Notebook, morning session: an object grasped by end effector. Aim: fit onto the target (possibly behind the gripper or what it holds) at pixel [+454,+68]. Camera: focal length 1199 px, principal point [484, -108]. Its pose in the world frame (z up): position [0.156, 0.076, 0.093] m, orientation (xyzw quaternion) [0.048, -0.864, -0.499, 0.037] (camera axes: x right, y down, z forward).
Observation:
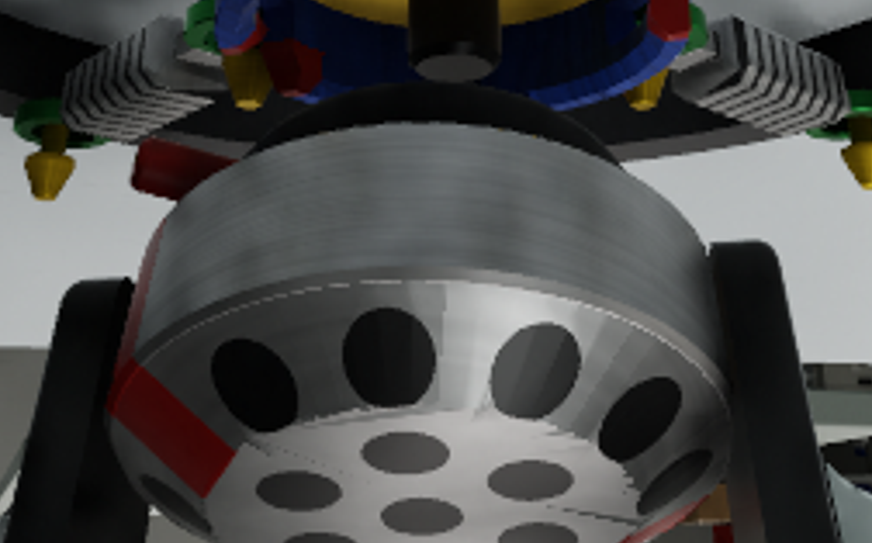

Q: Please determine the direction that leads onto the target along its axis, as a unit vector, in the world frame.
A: [0.00, 0.00, -1.00]

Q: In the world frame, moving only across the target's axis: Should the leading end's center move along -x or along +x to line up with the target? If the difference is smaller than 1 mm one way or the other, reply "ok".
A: -x

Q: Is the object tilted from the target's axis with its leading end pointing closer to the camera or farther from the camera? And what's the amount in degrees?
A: 21° farther

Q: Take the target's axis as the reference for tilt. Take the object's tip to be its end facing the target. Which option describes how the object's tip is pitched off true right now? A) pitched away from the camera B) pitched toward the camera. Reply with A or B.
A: A

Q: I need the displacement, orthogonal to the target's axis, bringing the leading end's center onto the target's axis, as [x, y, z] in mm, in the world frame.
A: [-2.7, 0.0, 0.0]

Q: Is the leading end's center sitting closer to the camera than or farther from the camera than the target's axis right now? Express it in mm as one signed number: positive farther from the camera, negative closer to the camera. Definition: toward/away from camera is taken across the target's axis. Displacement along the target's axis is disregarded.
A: -0.2

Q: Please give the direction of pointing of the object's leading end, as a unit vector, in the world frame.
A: [-0.05, 0.36, -0.93]

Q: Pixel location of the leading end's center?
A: [432, 212]

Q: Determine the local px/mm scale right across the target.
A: 7.9

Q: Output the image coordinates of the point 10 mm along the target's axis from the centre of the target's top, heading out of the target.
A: [454, 145]

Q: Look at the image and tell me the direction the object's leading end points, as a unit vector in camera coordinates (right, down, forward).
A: [-0.01, -0.62, 0.78]

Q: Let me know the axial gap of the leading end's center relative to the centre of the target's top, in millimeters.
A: 18.3

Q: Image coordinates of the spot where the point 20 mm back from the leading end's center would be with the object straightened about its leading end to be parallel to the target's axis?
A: [431, 393]

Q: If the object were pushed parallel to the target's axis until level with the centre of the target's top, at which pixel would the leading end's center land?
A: [433, 68]
